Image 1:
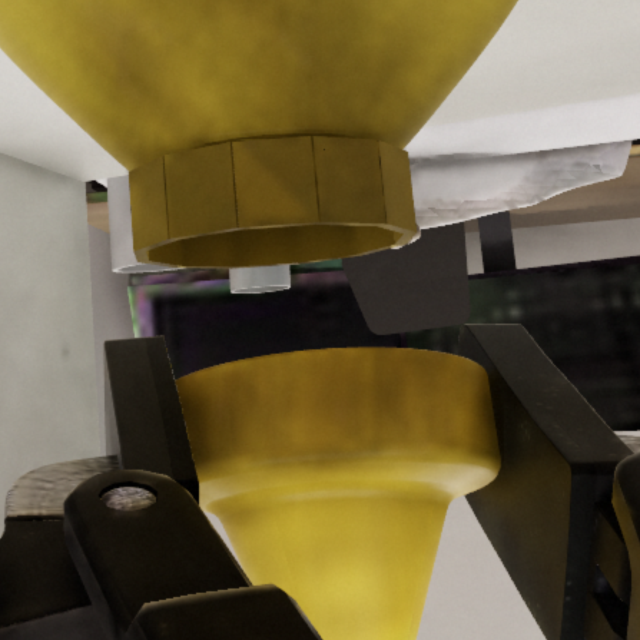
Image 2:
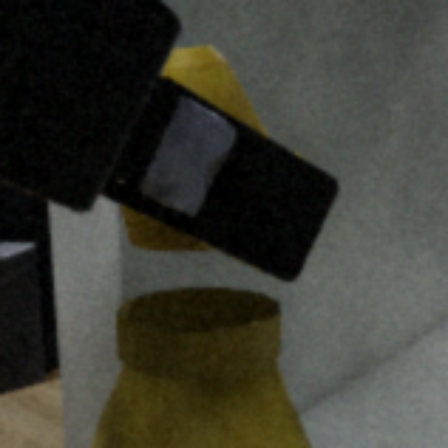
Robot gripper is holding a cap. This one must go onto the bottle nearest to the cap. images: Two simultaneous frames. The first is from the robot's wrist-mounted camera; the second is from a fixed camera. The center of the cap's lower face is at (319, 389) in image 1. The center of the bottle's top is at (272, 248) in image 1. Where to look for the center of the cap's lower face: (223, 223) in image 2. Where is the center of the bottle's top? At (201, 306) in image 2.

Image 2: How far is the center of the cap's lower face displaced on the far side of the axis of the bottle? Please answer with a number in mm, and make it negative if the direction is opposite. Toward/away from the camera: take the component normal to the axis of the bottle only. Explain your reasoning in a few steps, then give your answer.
Image 2: leading end at (223, 223), bottle at (201, 306)
Image 1: leading end at (319, 389), bottle at (272, 248)
Let g be the gap along the axis, d the offset away from image 2's camera, and s the offset to the right in image 2
s ≈ 4.6 mm
In image 2 it looks 17.4 mm out along the axis: 0.96 g + 0.28 d = 17.4
In image 1 it looks 4.0 mm across the axis (right is positive): 0.86 d - 0.51 s = 4.0
Solving: g = 16.0 mm, d = 7.4 mm
Answer: 7.4
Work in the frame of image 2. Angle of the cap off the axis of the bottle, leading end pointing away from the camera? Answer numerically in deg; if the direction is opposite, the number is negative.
5
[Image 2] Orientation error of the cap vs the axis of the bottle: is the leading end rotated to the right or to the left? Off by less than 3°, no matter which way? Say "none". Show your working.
Leading end at (223, 223)
30 mm back along its center line: (197, 75)
If it were straight, that would be at (222, 74)
The difference has a component of 24.6 px to the left
At about 5.22 px/mm, that's 24.6 / 5.22 = 4.7 mm
Its back end leans asin(4.7 / 30) = 9° that way, so its leading end points to the right
Answer: Right
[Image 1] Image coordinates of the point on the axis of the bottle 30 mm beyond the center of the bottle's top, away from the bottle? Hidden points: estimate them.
(295, 516)
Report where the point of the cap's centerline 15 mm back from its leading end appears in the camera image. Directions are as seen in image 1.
(333, 519)
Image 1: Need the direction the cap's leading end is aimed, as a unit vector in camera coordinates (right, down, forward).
[-0.03, -0.92, 0.39]
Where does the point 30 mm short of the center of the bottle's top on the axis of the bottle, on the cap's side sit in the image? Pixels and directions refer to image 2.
(198, 157)
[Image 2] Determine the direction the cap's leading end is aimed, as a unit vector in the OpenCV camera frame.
[0.10, 0.94, 0.34]
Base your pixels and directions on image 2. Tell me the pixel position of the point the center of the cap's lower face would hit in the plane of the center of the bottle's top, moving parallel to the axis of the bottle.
(224, 296)
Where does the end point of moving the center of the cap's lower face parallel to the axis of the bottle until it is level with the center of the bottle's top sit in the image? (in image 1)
(306, 255)
